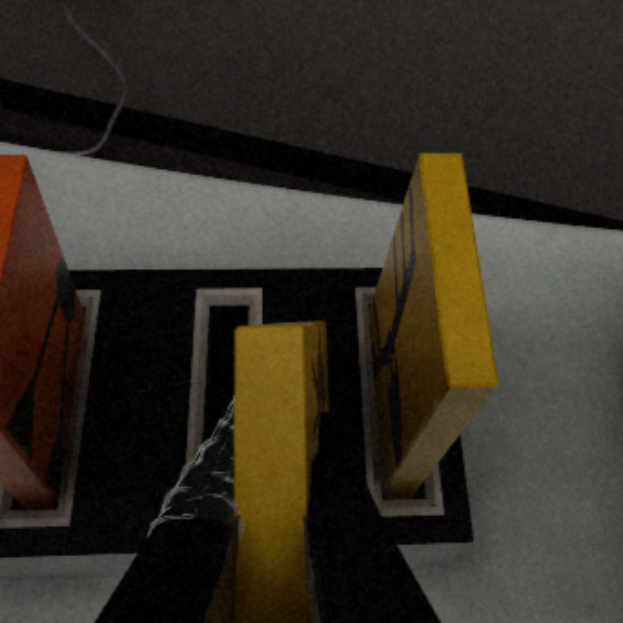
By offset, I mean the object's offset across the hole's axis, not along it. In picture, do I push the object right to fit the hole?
No

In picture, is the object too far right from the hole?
Yes

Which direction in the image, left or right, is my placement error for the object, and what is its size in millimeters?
Right, 16 mm

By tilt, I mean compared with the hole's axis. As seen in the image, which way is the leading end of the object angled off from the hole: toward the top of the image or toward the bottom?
top

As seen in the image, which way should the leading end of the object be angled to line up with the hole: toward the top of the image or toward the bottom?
bottom

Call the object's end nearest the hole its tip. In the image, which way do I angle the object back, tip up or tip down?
Tip down

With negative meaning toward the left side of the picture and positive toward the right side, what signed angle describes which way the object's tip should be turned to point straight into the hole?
-5.6°

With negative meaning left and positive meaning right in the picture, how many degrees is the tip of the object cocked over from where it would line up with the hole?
5.6°

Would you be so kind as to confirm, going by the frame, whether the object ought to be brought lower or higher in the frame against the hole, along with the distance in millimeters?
Higher, 6 mm

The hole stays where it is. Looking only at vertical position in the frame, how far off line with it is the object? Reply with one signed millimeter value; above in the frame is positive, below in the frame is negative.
-6 mm

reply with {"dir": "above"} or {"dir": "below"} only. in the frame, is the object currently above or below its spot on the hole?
{"dir": "below"}
